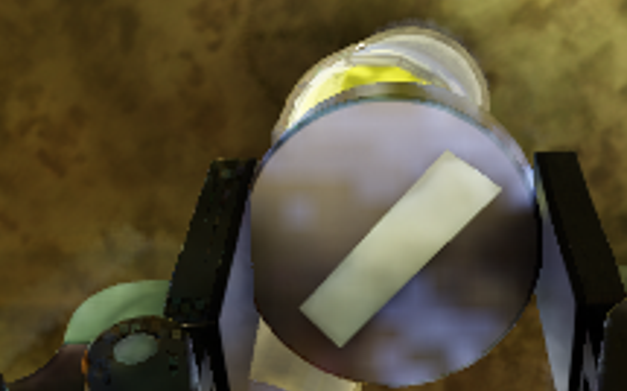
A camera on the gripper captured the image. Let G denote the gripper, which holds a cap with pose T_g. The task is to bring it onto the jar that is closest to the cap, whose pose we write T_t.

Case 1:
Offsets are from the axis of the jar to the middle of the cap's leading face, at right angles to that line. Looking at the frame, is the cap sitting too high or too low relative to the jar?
Too low
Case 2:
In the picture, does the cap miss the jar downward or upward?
It misses downward in the picture.
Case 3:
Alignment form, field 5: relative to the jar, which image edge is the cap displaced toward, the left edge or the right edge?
Right edge
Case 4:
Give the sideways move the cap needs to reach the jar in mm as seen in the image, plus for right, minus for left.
-6.8 mm
